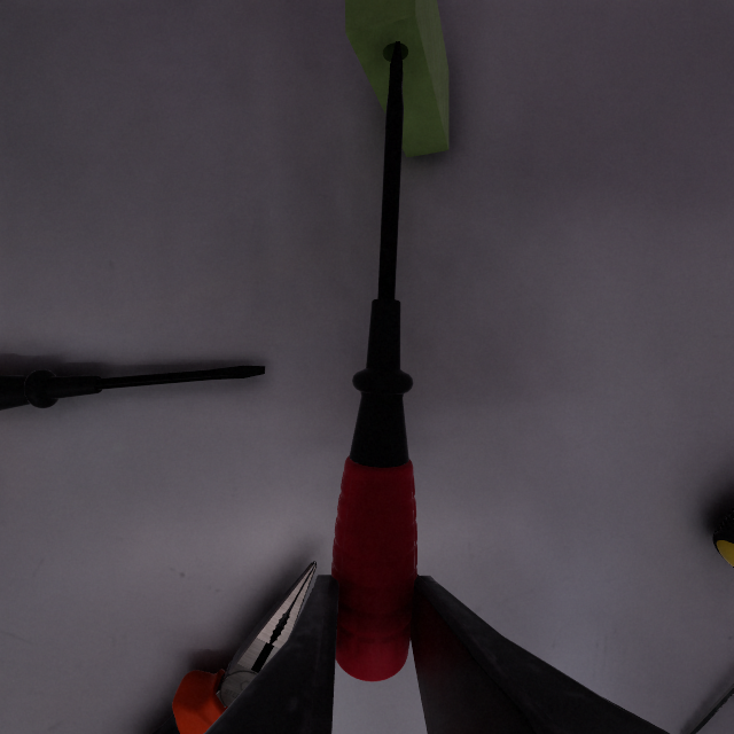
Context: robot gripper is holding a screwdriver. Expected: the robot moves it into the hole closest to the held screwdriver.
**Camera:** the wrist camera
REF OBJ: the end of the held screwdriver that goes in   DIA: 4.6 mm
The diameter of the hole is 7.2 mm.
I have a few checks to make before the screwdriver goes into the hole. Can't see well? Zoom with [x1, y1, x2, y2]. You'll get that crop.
[320, 0, 500, 180]
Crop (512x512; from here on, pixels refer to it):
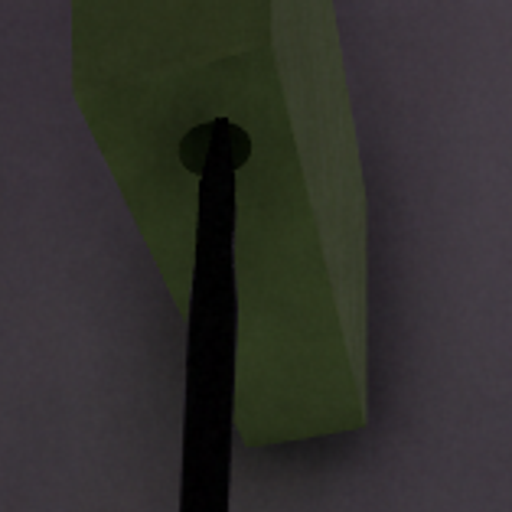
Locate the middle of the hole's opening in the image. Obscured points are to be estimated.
(214, 149)
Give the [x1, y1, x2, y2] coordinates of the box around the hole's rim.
[177, 121, 251, 176]
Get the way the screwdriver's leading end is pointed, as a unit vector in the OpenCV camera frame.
[0.04, -1.00, -0.05]
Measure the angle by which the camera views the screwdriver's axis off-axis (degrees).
52°
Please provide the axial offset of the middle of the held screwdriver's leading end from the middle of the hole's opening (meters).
0.0025 m
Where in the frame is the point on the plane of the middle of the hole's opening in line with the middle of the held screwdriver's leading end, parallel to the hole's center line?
(221, 92)
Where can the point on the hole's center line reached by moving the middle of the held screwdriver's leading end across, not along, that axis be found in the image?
(215, 177)
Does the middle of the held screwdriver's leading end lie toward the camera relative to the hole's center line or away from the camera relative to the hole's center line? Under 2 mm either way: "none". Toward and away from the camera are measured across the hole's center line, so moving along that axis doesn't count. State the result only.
Toward
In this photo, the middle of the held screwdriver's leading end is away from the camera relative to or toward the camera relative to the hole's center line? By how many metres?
Toward, 0.0068 m
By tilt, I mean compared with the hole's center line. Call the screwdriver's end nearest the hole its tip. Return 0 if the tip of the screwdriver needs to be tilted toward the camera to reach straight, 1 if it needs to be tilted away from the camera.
0
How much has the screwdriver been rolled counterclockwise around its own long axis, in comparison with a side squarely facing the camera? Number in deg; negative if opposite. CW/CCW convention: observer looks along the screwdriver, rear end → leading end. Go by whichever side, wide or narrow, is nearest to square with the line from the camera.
5
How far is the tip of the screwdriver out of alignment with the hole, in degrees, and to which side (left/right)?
3 degrees, right
